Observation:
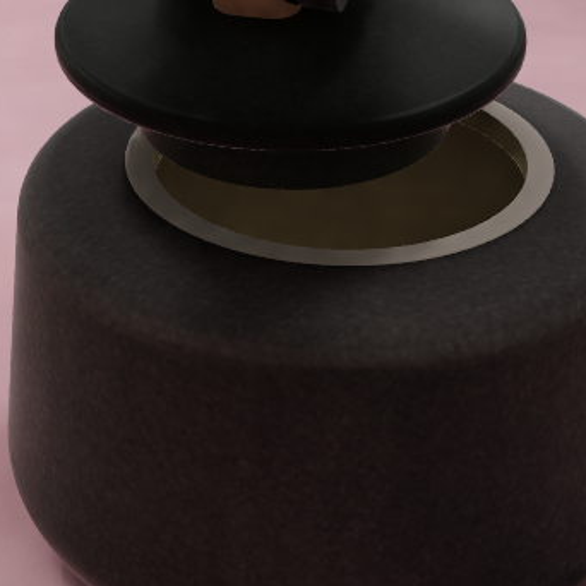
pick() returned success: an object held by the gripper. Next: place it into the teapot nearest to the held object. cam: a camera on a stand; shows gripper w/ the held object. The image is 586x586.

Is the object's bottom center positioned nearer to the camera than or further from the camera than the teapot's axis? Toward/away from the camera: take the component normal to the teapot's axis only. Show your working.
Bottom at (296, 110), teapot at (342, 151)
Gap along the axis ≈ 5.0 mm
Pushed straight in, it lands at (296, 143)
Its miss has a component of 6.9 px further from the camera
Scale that way ≈ 3.35 px/mm
Offset = 6.9 / 3.35 = 2.1 mm
So: Further

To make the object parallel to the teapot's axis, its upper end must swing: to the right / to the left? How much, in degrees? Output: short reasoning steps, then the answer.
Bottom at (296, 110)
10 mm back along its center line: (294, 41)
If it were straight, that would be at (296, 39)
The difference has a component of 1.3 px to the left
At about 7.72 px/mm, that's 1.3 / 7.72 = 0.2 mm
Its upper end leans asin(0.2 / 10) = 1° that way, so its bottom points to the right
So: Right, 1 degree

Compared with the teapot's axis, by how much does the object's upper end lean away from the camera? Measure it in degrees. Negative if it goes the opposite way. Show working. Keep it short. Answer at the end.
Bottom at (296, 110)
10 mm back along its center line: (294, 41)
If it were straight, that would be at (296, 39)
The difference has a component of 1.3 px nearer to the camera
At about 3.01 px/mm, that's 1.3 / 3.01 = 0.4 mm
Its upper end leans asin(0.4 / 10) = 2° that way, so its bottom points further from the camera
So: -2

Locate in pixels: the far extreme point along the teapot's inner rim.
(340, 74)

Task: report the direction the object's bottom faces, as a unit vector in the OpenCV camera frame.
[-0.04, 0.78, 0.63]

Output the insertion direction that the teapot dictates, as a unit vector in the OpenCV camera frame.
[-0.05, 0.80, 0.59]

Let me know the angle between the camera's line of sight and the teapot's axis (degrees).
63 degrees

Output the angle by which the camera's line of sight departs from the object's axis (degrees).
62 degrees

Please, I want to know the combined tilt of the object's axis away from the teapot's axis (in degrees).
3 degrees
